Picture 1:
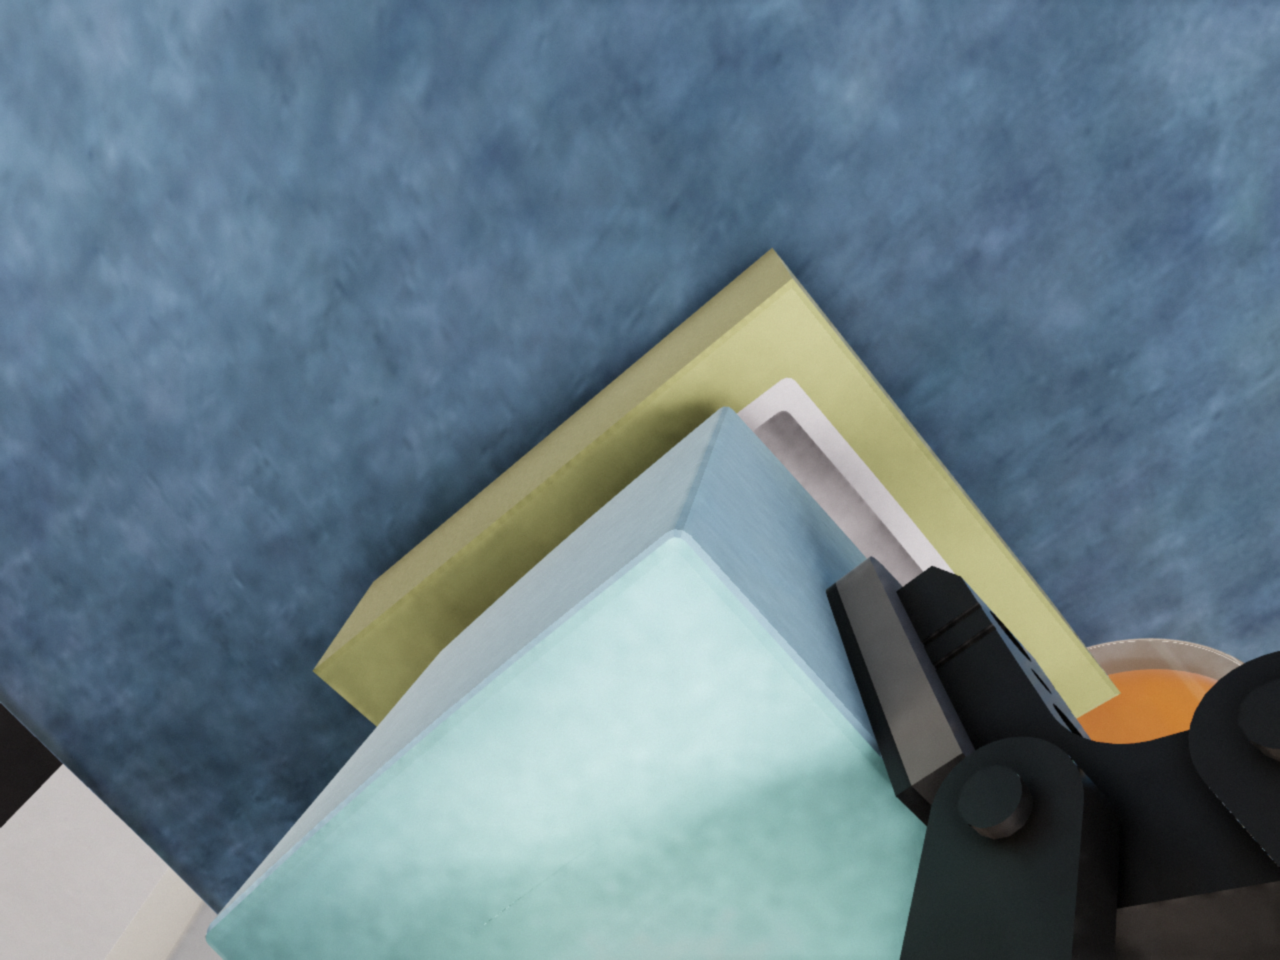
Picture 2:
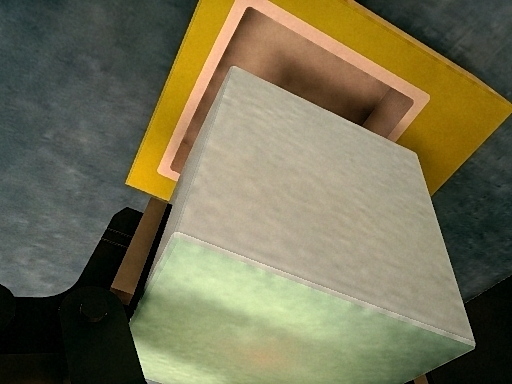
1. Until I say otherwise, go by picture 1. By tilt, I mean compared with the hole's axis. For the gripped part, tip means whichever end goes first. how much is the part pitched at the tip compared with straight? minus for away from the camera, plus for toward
-8°

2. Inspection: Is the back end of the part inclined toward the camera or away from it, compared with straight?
The back end is inclined 8° toward the camera.

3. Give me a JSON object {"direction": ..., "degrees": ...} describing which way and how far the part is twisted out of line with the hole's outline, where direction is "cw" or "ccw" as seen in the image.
{"direction": "ccw", "degrees": 2}

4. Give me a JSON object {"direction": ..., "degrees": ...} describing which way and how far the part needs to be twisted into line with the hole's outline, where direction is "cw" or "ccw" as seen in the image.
{"direction": "cw", "degrees": 2}

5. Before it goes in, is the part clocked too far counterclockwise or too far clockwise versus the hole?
counterclockwise

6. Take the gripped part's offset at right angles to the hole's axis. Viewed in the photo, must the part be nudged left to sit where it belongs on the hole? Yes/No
No

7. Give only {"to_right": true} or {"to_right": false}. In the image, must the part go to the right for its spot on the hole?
{"to_right": true}

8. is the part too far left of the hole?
yes

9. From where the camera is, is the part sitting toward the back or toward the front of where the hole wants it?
front

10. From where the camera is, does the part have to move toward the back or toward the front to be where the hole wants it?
back

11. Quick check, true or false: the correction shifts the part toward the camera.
False

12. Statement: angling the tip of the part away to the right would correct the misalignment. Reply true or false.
false
